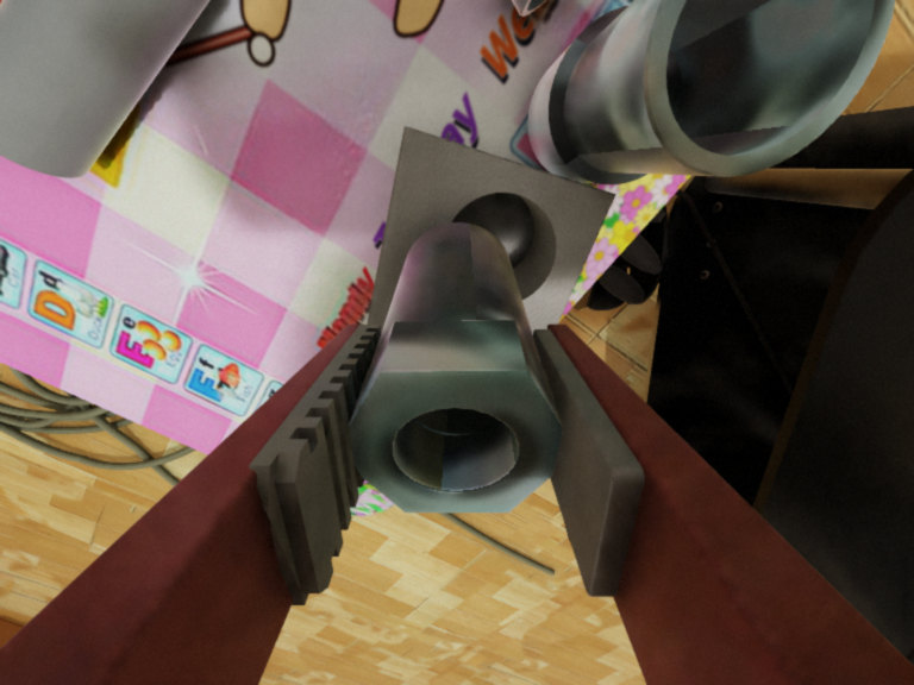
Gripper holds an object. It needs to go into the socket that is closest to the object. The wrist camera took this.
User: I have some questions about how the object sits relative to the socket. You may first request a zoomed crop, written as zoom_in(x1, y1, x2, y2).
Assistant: zoom_in(310, 120, 700, 510)
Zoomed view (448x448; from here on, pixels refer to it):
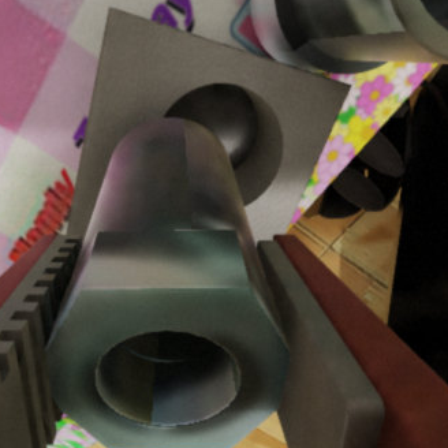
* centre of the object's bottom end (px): (170, 179)
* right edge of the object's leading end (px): (232, 179)
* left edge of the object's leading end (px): (108, 179)
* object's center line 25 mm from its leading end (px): (169, 229)
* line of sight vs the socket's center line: 14°
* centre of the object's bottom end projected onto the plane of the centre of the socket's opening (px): (170, 172)
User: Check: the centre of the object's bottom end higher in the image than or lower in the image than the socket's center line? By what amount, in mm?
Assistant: 5.4 mm lower
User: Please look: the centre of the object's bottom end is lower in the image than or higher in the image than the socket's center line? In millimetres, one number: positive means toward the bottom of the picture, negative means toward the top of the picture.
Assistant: +5.4
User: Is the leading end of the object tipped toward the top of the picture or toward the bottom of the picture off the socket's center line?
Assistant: up
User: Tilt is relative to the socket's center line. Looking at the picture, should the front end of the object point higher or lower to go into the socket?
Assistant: lower
